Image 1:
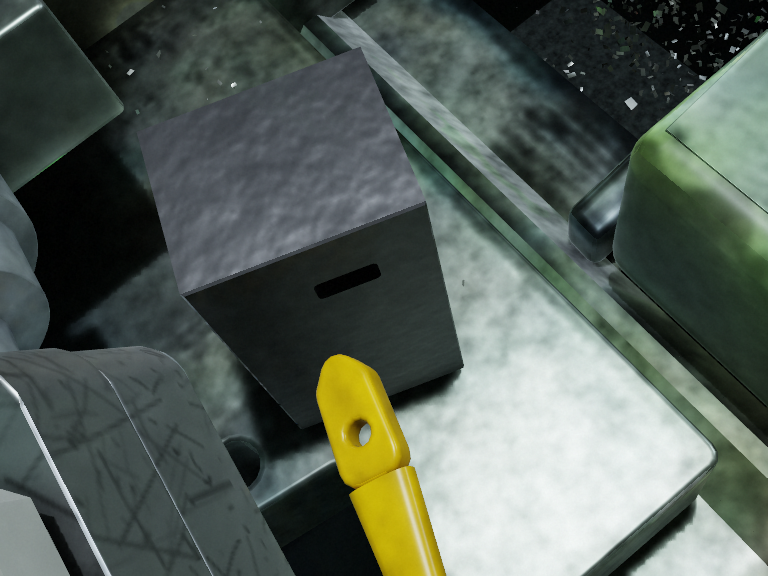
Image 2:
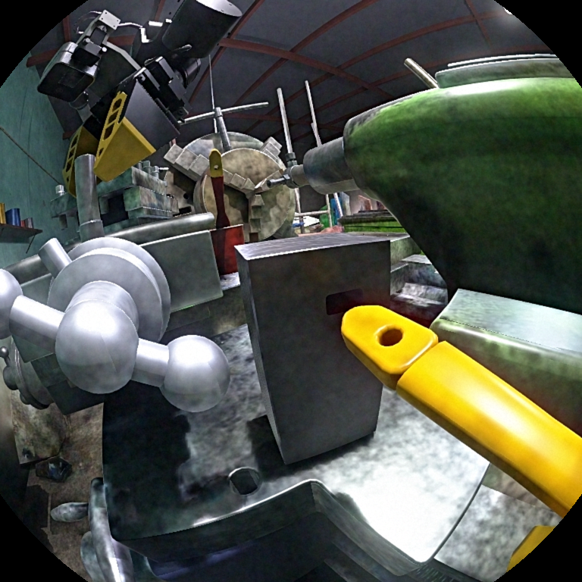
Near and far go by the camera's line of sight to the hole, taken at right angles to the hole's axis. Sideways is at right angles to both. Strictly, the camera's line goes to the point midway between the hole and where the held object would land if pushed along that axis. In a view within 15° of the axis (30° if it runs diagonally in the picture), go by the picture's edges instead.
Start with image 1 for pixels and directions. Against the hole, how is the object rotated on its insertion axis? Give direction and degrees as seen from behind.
Anticlockwise 19°
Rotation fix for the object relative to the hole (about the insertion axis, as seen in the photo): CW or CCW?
CW
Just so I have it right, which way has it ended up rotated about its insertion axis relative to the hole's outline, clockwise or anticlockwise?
Anticlockwise
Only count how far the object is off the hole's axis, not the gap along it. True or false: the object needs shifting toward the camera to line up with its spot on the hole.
False
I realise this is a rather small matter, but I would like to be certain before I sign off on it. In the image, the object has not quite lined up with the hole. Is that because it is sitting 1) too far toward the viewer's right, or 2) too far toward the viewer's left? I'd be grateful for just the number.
2
